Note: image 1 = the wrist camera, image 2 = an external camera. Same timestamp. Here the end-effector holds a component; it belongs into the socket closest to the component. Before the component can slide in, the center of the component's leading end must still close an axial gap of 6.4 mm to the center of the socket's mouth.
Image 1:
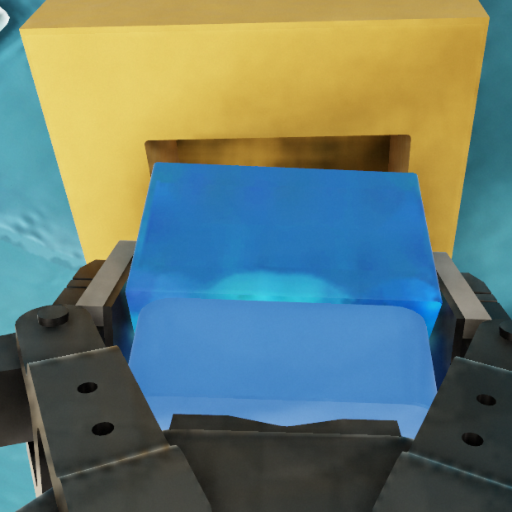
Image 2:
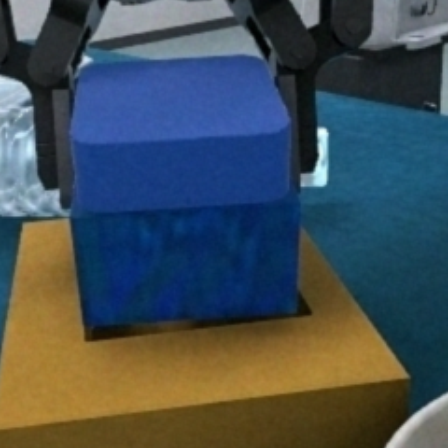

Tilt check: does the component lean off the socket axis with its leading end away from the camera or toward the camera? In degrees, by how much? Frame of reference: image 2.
Away, 9°
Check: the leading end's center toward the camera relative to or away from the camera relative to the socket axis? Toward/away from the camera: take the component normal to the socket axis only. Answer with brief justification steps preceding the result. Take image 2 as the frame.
Image 2: leading end at (183, 257), socket at (185, 276)
Image 1: leading end at (281, 253), socket at (282, 241)
Let g be the gap along the axis, d the offset away from image 2's camera, and s the offset to the right in image 2
s ≈ 0.0 mm
In image 2 it looks 6.1 mm out along the axis: 0.89 g + 0.45 d = 6.1
In image 1 it looks 3.2 mm out along the axis: 0.64 g - 0.77 d + 0.03 s = 3.2
Solving: g = 6.3 mm, d = 1.1 mm
Answer: Away
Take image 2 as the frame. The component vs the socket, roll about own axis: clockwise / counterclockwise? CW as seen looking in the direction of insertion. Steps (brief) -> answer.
Across its leading end, its midline runs from (87, 263) to (279, 251)
Matched to the socket, that would run from (87, 268) to (277, 246)
So it's rolled about 5° clockwise
Answer: Clockwise
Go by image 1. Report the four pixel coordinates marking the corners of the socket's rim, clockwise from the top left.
(143, 139), (412, 134), (394, 324), (178, 326)
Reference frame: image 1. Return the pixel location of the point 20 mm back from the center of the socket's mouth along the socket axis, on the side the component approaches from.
(280, 291)
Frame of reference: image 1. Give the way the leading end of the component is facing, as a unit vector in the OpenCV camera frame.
[0.01, -0.72, 0.70]
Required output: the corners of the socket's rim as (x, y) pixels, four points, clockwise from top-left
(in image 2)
(82, 245), (261, 226), (313, 315), (84, 342)
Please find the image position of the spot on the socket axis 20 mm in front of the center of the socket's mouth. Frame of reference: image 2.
(181, 220)
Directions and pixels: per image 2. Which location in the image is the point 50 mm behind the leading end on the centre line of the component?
(176, 118)
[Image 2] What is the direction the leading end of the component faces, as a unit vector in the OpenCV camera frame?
[0.05, 0.88, 0.48]
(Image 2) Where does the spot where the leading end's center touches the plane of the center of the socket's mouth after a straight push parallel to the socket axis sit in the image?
(184, 274)
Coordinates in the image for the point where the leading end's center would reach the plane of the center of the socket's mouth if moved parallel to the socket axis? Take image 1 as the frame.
(282, 238)
